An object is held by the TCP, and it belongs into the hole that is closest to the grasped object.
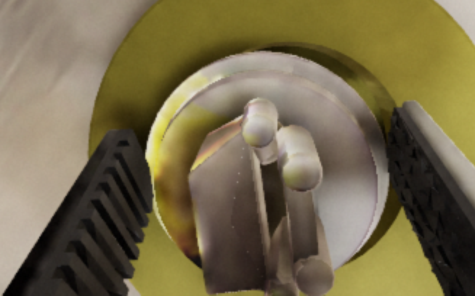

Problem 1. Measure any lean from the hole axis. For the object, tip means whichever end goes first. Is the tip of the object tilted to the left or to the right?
The tip is tilted to the right.

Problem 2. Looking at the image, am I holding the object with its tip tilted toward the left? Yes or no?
No

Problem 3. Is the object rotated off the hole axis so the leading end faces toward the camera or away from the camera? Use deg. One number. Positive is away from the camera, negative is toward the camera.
-6

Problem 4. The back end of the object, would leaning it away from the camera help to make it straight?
No

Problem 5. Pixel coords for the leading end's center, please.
(262, 167)

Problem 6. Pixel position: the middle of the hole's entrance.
(290, 158)

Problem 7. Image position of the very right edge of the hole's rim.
(409, 140)

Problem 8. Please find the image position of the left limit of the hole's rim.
(176, 174)

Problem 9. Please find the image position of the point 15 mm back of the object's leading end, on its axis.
(261, 194)

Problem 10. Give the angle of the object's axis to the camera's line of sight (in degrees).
25

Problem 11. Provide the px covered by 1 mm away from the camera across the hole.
3.3

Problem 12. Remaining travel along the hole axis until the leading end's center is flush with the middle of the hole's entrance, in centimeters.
0.5 cm

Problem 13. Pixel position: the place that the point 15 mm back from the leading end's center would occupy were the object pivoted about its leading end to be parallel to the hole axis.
(263, 187)

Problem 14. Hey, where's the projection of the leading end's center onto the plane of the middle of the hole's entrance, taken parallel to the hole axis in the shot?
(262, 161)
